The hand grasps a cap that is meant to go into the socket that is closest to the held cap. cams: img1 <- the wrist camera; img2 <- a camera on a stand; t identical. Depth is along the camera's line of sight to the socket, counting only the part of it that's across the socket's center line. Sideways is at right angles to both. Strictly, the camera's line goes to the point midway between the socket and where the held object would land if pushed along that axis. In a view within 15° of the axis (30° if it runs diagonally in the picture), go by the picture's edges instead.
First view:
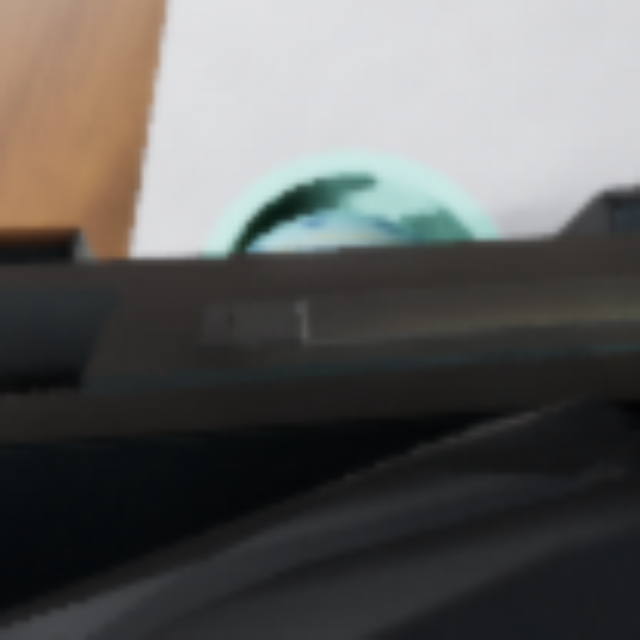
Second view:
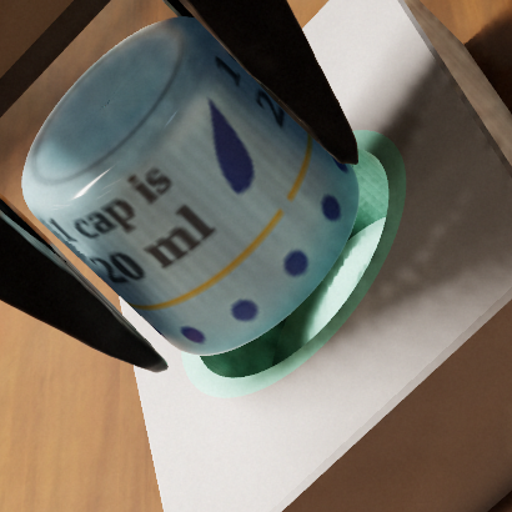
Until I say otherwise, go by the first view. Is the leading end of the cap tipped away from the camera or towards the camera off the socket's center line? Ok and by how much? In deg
away, 1 deg
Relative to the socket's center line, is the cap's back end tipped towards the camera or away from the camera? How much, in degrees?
towards, 1 deg
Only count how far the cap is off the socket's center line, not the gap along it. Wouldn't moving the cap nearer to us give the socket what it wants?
Yes
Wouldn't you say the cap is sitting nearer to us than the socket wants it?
No
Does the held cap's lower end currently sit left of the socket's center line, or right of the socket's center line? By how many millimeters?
left, 1.0 mm
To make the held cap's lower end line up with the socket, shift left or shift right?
right
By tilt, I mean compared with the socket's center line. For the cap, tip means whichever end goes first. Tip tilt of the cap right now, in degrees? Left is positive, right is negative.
+6°
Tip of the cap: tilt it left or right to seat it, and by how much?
Right by 6°
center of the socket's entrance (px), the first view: (356, 312)
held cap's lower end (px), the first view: (343, 338)
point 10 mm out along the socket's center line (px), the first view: (350, 340)
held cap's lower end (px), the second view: (264, 257)
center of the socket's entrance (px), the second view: (288, 260)
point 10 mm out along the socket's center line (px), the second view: (235, 220)
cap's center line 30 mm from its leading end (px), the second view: (106, 105)
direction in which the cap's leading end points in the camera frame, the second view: [0.57, 0.53, 0.63]
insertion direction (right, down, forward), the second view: [0.64, 0.45, 0.62]
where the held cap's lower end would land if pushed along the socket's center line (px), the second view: (285, 274)
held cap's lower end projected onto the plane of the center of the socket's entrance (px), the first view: (345, 326)
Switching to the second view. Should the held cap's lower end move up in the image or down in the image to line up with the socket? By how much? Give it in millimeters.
up, 1.6 mm
